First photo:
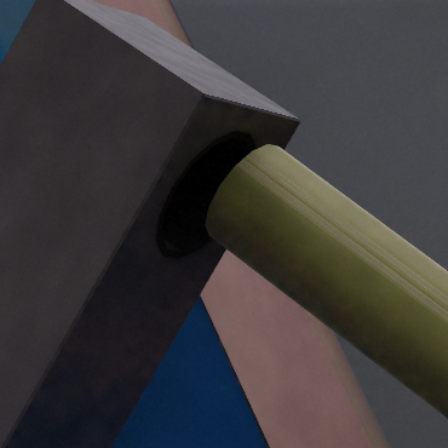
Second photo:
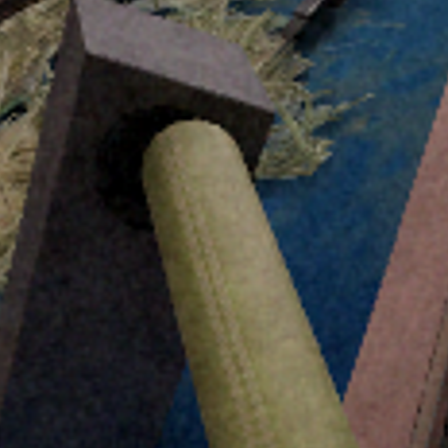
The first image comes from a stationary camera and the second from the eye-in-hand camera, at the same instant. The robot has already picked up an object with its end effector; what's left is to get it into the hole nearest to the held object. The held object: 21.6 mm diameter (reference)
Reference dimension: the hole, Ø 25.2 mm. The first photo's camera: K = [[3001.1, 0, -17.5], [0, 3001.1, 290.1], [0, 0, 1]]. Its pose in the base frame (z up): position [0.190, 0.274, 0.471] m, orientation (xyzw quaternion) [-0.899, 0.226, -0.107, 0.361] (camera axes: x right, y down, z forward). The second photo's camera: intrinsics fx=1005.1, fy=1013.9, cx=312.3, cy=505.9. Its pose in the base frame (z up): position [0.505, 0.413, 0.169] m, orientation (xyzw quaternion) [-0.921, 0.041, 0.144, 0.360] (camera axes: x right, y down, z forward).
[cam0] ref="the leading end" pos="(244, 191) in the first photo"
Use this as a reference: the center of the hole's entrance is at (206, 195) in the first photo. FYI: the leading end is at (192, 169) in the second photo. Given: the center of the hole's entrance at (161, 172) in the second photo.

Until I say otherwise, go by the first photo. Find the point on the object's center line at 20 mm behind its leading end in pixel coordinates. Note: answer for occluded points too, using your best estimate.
(321, 249)
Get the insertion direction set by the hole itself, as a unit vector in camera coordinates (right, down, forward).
[-0.70, -0.52, 0.48]
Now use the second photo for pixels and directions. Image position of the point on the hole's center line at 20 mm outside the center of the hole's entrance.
(174, 215)
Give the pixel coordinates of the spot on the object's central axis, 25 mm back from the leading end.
(212, 231)
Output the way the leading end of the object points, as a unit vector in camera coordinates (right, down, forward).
[-0.24, -0.70, 0.68]
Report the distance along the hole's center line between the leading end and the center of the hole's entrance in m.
0.004 m
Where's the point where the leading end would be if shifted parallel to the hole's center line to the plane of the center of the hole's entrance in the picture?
(189, 162)
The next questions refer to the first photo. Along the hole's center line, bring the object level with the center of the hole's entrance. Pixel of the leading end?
(228, 180)
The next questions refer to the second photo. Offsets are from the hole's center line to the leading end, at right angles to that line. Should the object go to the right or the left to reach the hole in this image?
The left
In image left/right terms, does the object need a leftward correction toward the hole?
Yes
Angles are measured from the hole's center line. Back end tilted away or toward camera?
away
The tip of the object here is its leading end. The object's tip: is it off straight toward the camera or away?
Toward, by 3.0°.
